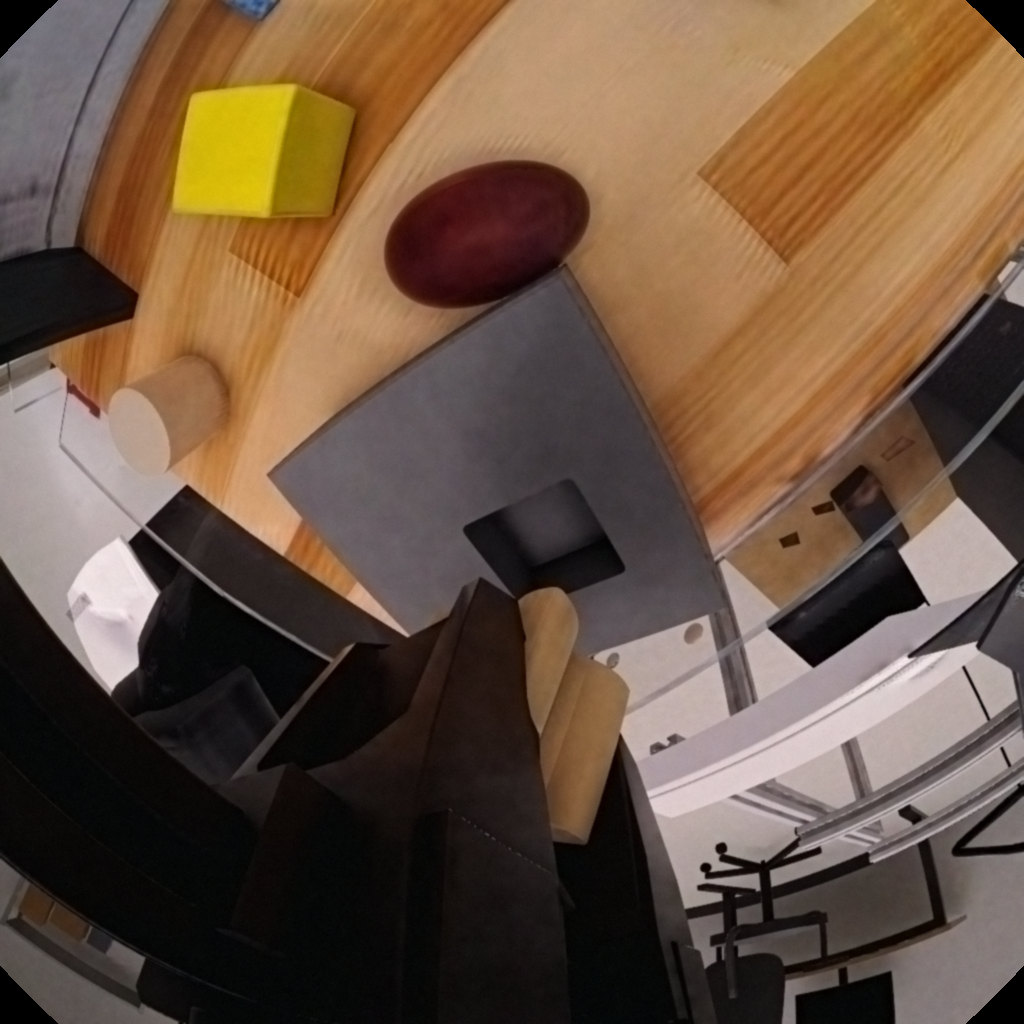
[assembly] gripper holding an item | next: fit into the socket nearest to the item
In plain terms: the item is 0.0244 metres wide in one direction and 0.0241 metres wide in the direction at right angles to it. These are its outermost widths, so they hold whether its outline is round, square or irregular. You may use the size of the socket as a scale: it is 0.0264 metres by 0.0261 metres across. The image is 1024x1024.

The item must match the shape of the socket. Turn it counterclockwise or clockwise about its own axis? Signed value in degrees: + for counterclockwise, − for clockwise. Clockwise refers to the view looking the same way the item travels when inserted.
-0.6
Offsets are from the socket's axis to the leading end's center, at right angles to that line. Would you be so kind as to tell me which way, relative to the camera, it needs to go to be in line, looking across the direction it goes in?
Away from the camera
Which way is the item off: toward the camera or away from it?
Toward the camera, 4 mm.
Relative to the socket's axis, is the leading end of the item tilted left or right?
right
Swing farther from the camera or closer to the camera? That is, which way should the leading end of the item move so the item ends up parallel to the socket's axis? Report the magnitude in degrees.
farther, 4.2°
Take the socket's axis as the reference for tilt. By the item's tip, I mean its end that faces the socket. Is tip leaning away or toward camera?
toward
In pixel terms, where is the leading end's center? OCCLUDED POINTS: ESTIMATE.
(531, 654)
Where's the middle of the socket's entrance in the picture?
(545, 550)
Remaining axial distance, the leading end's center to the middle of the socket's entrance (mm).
32 mm
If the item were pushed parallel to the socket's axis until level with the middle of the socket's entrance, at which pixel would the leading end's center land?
(547, 534)
